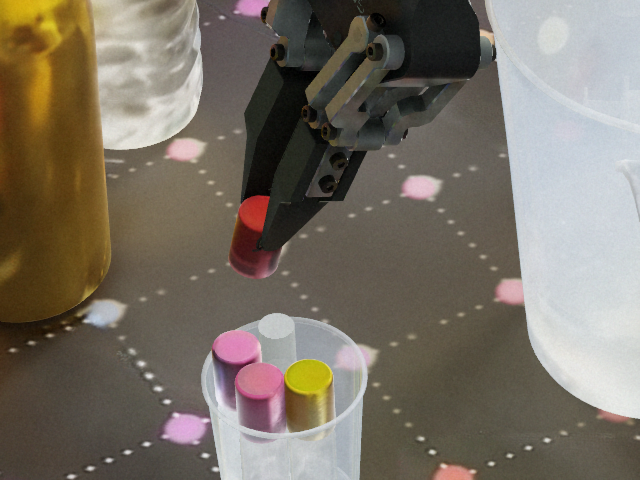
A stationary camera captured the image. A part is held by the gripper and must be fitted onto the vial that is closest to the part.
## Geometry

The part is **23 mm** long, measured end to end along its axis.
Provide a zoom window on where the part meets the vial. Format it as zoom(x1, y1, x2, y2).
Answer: zoom(150, 140, 370, 360)
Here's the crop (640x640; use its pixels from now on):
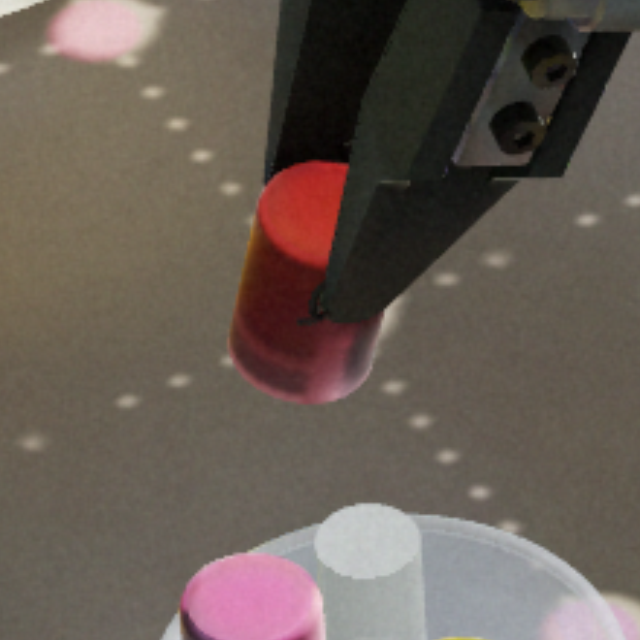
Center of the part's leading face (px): x=300, y=349
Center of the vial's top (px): x=367, y=540
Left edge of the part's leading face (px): x=227, y=344
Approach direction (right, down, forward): [0.03, 0.73, 0.68]
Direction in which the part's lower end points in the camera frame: [-0.17, 0.67, 0.72]
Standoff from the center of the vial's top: 33.5 mm
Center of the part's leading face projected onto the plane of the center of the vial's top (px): x=314, y=556
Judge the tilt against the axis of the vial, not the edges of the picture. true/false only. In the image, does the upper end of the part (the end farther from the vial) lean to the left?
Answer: false
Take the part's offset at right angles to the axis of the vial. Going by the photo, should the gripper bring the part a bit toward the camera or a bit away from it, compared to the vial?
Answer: A bit away from the camera, 1.9 mm.
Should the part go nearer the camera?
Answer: No
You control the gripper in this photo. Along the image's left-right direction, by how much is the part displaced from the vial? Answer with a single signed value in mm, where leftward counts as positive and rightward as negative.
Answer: +6.3 mm
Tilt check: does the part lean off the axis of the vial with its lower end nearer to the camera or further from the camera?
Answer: Further
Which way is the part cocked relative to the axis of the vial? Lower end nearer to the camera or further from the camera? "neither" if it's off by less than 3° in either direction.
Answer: Further
